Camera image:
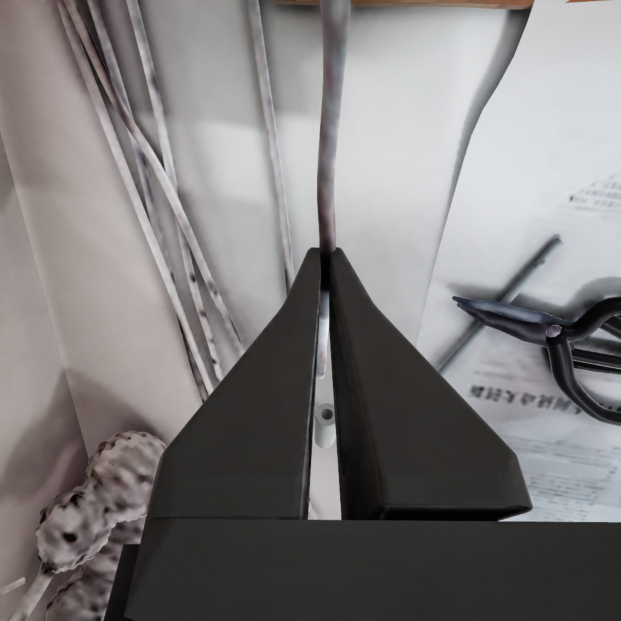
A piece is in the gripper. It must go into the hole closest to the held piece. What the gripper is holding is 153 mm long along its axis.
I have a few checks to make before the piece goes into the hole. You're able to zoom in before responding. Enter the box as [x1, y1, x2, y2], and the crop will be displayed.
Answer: [280, 330, 390, 440]
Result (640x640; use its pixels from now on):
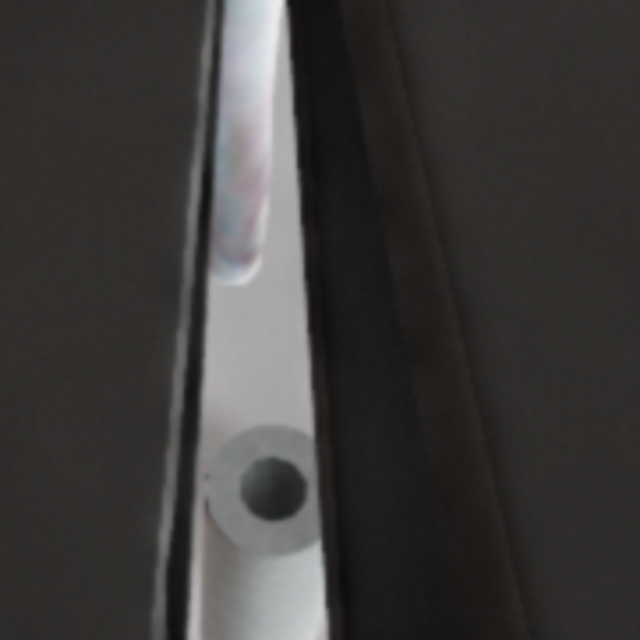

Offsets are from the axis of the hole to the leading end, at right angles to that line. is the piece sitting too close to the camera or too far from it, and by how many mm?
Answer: too far from the camera, 6 mm

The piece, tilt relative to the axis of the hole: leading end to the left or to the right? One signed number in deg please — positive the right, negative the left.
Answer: 1

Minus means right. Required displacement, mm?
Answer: -5 mm

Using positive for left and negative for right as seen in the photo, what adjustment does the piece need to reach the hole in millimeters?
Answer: -5 mm
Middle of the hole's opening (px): (273, 489)
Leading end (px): (232, 259)
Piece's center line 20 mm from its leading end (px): (234, 139)
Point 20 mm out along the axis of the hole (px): (282, 408)
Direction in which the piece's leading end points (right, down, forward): [0.01, 0.59, 0.81]
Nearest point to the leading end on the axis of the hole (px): (291, 328)
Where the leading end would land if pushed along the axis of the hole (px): (223, 427)
